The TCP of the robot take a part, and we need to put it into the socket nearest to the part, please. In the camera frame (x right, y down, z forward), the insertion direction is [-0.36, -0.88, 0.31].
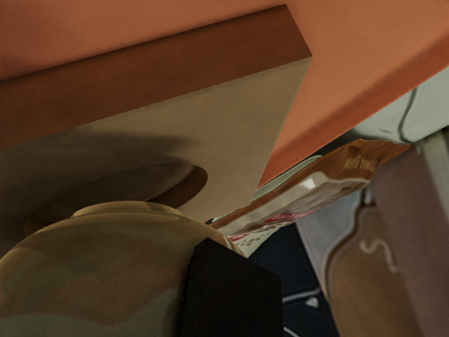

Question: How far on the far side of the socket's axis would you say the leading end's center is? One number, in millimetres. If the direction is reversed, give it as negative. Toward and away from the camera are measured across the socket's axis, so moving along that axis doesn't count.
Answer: -0.4
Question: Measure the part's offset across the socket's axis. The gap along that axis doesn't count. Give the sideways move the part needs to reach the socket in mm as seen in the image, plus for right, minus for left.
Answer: -0.6 mm
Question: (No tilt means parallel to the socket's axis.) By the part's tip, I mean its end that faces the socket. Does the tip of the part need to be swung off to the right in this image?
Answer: No.
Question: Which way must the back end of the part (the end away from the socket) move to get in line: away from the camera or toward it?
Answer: Away from the camera
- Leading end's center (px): (128, 221)
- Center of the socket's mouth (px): (121, 207)
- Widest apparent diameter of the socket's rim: 192 px
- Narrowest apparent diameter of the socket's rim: 58 px
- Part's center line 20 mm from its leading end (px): (127, 270)
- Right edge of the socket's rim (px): (207, 179)
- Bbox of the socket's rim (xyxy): [23, 163, 207, 243]
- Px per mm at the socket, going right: 2.5
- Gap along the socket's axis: 7.0 mm
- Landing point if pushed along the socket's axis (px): (123, 206)
